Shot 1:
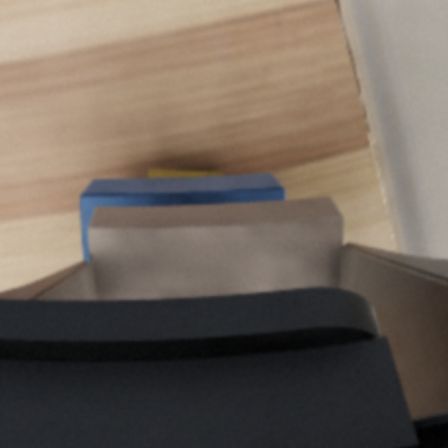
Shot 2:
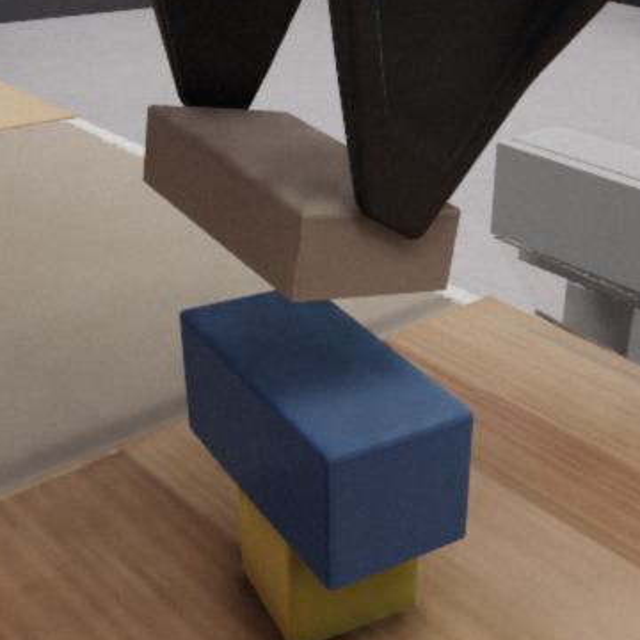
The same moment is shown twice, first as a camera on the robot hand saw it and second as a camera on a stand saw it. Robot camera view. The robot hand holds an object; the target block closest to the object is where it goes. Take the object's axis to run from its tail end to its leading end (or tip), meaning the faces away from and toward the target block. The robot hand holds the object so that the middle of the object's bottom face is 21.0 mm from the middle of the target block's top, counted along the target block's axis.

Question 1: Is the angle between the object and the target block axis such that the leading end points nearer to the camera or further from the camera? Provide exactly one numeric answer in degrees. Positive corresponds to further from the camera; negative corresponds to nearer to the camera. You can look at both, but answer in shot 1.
-8.7
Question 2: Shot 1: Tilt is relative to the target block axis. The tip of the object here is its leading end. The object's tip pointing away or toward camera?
toward
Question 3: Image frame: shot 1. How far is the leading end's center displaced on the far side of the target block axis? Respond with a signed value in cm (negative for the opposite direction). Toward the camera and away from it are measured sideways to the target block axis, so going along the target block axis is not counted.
-0.09
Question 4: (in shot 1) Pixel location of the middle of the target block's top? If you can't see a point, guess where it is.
[184, 240]
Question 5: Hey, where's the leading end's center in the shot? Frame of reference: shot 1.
[215, 254]
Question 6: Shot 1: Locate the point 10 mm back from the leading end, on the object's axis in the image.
[217, 271]
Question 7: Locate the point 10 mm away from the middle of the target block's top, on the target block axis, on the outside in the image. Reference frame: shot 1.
[184, 249]
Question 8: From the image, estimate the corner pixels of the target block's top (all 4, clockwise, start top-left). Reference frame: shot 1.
[78, 193], [286, 186], [288, 280], [83, 287]
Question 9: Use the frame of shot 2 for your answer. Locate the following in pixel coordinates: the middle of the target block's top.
[316, 355]
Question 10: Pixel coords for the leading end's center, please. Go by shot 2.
[284, 231]
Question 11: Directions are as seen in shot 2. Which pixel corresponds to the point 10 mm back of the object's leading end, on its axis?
[291, 174]
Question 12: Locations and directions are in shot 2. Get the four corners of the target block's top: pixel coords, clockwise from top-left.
[175, 309], [309, 279], [478, 408], [326, 458]
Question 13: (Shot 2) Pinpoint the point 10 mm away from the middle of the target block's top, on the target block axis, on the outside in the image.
[315, 304]
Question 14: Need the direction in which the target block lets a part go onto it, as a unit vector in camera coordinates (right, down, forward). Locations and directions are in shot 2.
[-0.06, 0.87, 0.49]
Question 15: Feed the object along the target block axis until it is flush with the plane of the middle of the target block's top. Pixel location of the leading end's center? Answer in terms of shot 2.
[288, 340]
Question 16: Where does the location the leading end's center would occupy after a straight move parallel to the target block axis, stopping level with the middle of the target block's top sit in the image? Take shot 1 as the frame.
[211, 233]
